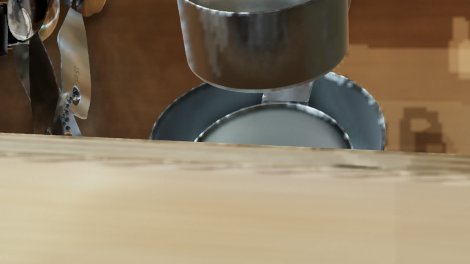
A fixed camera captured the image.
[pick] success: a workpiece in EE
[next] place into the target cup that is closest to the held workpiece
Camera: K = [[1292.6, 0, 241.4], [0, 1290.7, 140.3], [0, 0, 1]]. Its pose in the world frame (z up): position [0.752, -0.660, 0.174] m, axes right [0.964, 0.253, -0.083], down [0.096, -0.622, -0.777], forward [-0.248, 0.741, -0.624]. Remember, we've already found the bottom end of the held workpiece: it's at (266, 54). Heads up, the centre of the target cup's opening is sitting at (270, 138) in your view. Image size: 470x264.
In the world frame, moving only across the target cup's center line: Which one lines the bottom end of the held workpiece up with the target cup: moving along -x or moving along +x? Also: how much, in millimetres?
3.0 mm -x

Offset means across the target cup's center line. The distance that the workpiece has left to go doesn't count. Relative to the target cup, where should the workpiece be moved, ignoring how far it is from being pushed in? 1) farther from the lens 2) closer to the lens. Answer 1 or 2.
1

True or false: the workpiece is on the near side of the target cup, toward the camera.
True

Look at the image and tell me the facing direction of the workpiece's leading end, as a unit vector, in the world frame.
[0.02, -0.09, -1.00]

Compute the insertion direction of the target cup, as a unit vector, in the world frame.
[0.00, 0.00, -1.00]

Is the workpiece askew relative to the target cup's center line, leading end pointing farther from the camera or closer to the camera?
closer

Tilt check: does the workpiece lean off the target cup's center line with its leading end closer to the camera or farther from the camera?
closer
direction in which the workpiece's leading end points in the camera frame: [0.08, 0.83, 0.55]
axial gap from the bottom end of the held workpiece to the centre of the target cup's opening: 40.0 mm
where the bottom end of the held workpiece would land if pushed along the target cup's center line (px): (274, 148)
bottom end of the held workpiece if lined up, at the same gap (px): (261, 44)
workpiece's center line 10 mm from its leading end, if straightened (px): (264, 28)
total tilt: 5°
